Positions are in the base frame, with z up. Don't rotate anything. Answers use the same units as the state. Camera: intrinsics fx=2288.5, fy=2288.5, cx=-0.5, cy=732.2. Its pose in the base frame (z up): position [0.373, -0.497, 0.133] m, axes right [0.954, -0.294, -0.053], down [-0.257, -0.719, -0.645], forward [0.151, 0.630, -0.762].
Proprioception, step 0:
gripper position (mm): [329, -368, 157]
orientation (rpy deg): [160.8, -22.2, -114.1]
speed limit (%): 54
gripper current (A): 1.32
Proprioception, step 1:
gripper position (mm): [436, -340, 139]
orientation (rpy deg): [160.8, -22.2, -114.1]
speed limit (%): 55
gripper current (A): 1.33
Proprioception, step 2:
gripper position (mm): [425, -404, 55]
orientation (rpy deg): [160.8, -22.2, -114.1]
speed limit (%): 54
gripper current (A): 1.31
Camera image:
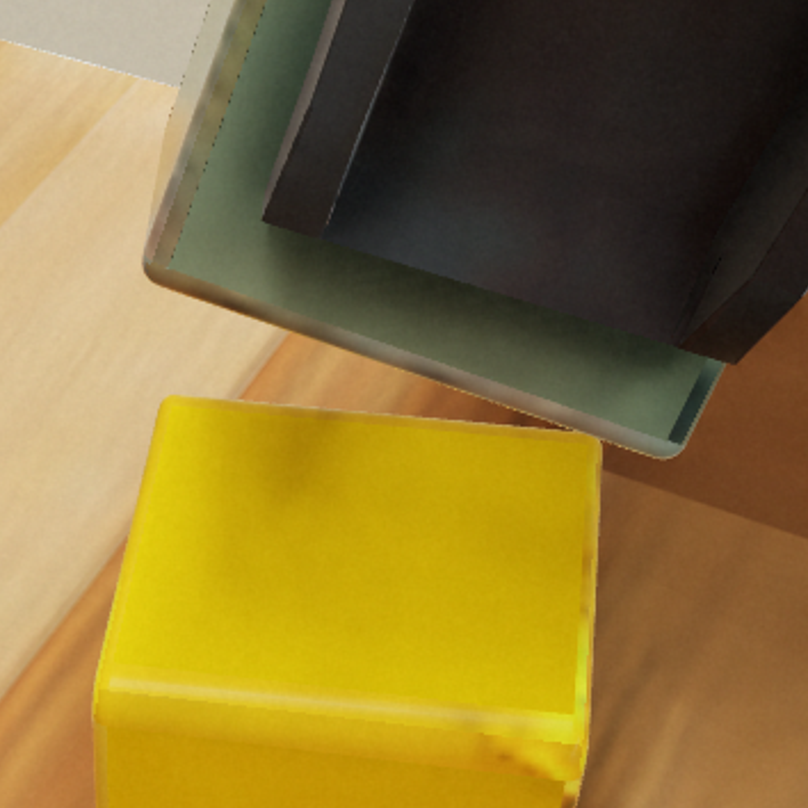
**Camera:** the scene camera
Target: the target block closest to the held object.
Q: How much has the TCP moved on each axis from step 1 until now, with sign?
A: [-11, -64, -84]
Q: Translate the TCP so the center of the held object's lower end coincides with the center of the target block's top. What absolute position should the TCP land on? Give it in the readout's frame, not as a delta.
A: [424, -404, 35]
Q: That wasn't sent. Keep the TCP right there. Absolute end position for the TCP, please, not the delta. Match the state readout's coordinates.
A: [425, -404, 55]
